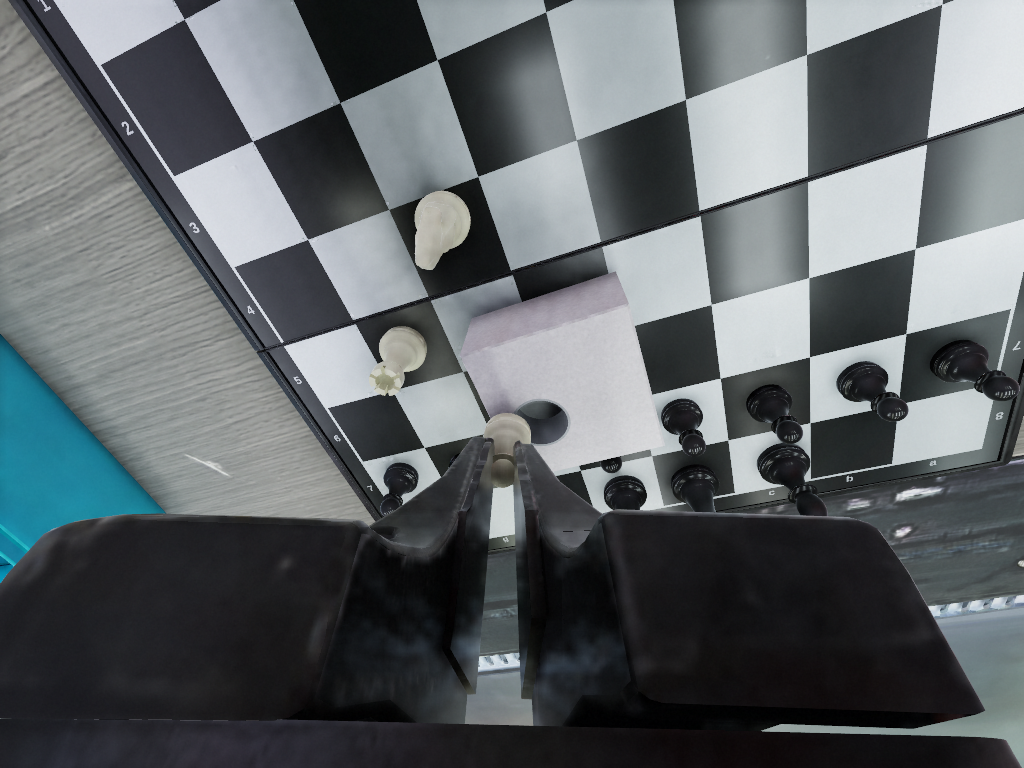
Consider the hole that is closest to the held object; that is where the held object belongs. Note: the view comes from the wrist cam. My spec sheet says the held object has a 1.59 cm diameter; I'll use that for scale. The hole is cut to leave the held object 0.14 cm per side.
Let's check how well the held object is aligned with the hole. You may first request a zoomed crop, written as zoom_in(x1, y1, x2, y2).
zoom_in(420, 320, 630, 530)
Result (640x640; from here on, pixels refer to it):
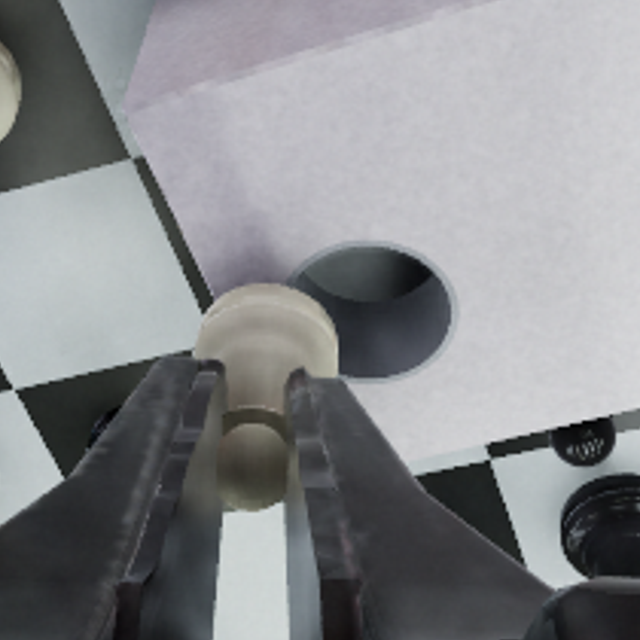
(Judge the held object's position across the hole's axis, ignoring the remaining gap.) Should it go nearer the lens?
Yes
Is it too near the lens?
No
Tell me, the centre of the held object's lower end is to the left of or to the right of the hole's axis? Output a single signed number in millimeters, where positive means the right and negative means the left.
-11.0
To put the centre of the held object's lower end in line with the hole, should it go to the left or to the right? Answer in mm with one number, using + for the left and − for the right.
-11.0
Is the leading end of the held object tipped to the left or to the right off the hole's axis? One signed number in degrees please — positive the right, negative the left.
+0.8
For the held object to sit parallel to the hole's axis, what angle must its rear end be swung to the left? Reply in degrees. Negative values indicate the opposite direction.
-0.8
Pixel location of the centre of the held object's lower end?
(268, 336)
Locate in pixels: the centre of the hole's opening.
(368, 314)
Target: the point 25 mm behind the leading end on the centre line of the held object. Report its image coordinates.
(247, 499)
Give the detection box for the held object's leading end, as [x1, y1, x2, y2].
[199, 280, 337, 389]
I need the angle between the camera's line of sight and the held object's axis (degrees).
39.2°
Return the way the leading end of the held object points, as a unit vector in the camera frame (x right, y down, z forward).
[0.07, -0.55, 0.83]
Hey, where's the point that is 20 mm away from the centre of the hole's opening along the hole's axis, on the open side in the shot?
(366, 434)
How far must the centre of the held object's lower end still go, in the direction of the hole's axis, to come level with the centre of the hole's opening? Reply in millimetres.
2.9 mm
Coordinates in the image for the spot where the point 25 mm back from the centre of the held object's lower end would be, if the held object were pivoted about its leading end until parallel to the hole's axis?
(251, 495)
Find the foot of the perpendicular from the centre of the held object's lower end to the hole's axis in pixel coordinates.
(368, 330)
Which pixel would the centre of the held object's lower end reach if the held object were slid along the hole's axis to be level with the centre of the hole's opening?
(270, 320)
